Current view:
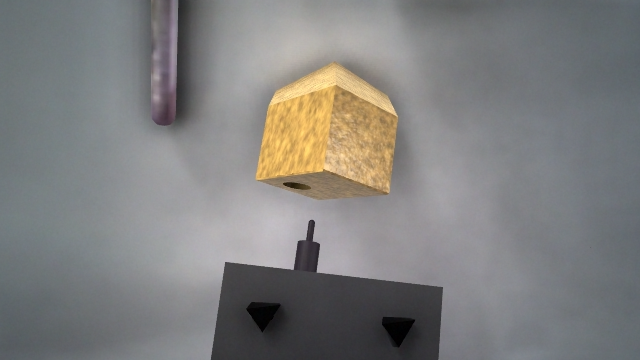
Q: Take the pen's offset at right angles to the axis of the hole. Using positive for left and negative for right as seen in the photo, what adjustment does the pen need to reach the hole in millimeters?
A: +7 mm
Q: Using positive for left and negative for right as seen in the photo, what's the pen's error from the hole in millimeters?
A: -7 mm
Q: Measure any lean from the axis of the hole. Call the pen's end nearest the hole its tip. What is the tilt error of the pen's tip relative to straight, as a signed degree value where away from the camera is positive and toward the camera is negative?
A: +7°
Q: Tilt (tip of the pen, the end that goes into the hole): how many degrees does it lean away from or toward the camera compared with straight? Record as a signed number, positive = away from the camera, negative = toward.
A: 7°
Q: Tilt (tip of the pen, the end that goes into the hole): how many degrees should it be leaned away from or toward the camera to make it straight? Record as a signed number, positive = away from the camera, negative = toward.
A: -7°
